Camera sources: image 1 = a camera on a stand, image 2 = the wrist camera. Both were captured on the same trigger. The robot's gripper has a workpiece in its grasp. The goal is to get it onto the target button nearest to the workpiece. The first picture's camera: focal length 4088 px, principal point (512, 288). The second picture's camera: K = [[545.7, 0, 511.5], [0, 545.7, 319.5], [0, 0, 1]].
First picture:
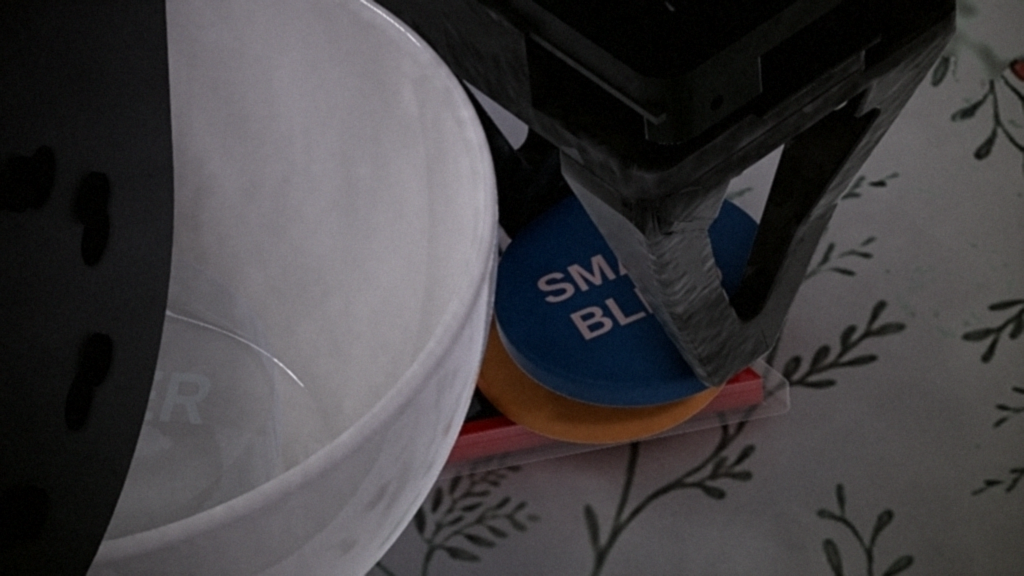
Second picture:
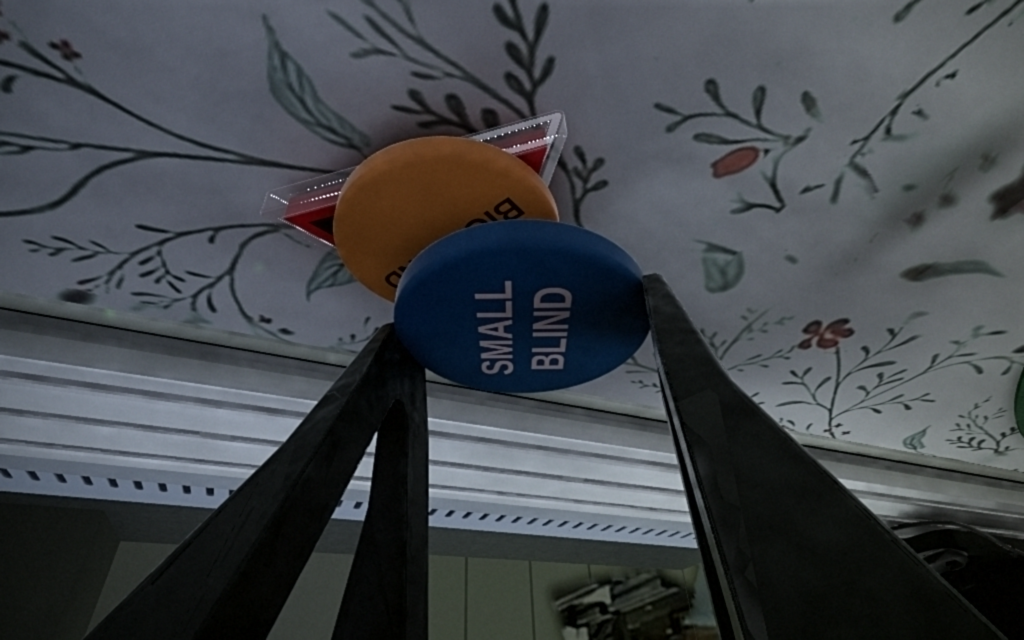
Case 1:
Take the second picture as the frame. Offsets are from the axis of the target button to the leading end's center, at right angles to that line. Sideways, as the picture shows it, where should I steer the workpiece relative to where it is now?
Further left
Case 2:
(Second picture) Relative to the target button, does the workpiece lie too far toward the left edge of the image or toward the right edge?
It lies too far toward the right edge.
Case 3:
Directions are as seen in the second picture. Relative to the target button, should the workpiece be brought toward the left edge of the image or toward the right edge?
It should be brought toward the left edge.
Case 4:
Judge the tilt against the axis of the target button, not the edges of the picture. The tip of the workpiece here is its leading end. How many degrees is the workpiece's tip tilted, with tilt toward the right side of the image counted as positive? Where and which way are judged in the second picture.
2°
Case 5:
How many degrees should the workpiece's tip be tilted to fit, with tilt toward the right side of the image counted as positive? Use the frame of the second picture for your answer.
-2°
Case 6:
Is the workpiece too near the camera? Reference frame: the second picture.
Yes
